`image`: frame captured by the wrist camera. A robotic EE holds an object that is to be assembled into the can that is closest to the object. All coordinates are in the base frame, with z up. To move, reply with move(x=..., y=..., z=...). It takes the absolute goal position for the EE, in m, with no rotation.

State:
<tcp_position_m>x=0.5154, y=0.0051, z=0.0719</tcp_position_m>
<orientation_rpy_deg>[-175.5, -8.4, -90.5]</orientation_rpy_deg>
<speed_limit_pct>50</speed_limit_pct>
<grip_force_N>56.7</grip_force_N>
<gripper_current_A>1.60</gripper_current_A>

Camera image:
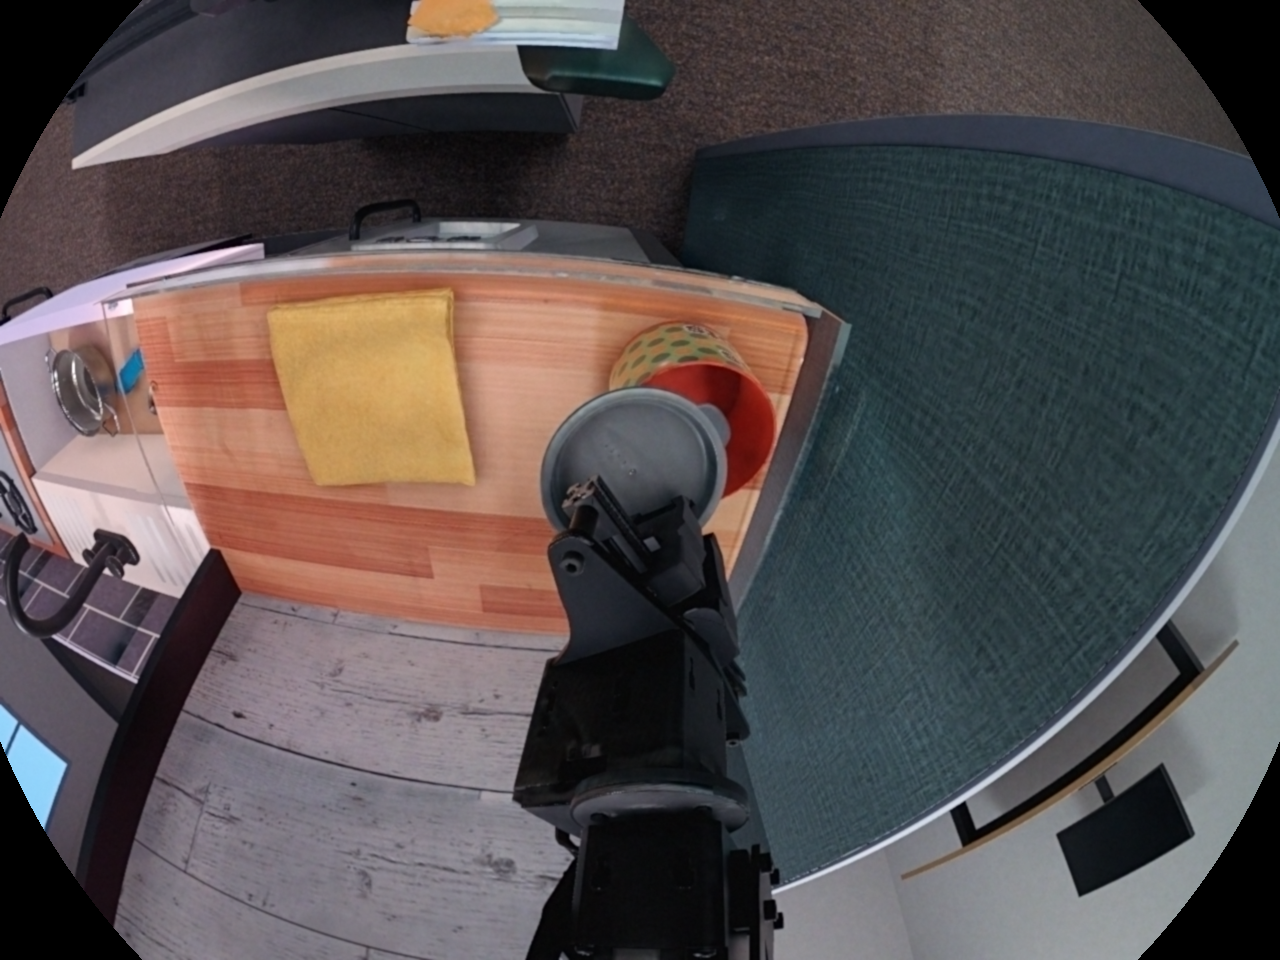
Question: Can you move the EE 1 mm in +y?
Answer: move(x=0.5154, y=0.0061, z=0.0719)
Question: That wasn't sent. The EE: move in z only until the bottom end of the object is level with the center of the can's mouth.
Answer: move(x=0.5154, y=0.0051, z=0.0573)
